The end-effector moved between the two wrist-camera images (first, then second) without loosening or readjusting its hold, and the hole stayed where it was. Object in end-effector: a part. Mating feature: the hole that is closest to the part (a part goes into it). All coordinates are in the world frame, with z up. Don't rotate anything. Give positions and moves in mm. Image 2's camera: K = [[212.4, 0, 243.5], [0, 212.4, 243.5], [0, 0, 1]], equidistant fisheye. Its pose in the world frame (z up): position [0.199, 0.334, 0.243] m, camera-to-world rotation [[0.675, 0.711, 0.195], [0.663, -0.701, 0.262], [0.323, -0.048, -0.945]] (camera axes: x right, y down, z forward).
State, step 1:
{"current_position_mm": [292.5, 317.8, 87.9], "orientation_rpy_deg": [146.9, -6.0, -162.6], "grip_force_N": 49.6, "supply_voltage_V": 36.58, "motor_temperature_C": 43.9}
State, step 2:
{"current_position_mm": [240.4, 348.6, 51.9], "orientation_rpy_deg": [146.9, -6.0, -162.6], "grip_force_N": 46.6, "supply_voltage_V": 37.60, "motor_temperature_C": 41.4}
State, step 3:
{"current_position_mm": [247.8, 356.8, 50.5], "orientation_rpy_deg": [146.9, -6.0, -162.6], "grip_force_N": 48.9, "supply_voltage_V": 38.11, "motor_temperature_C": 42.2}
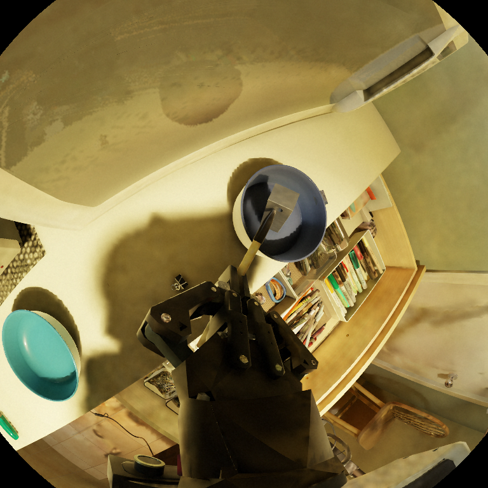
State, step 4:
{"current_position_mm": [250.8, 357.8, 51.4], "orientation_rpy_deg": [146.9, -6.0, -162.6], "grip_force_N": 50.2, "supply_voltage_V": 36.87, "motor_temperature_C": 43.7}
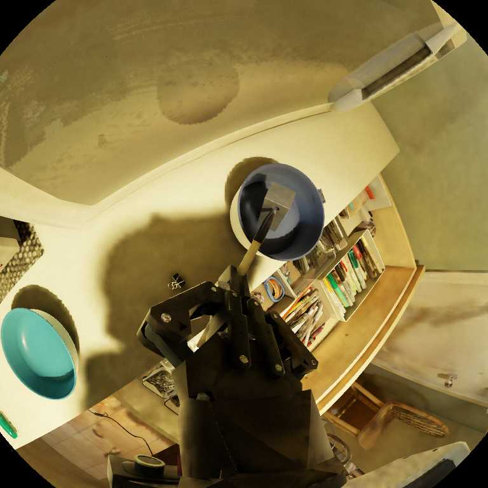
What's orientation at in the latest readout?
[146.9, -6.0, -162.6]

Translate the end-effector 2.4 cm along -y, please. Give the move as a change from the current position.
[0.0, -24.0, 0.0]

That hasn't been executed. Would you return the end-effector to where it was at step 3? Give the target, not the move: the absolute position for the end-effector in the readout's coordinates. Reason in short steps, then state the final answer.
Now at [250.8, 357.8, 51.4]
Move by [-3.0, -1.0, -0.9]
x: 250.8 - 3.0 = 247.8
y: 357.8 - 1.0 = 356.8
z: 51.4 - 0.9 = 50.5
So: [247.8, 356.8, 50.5]
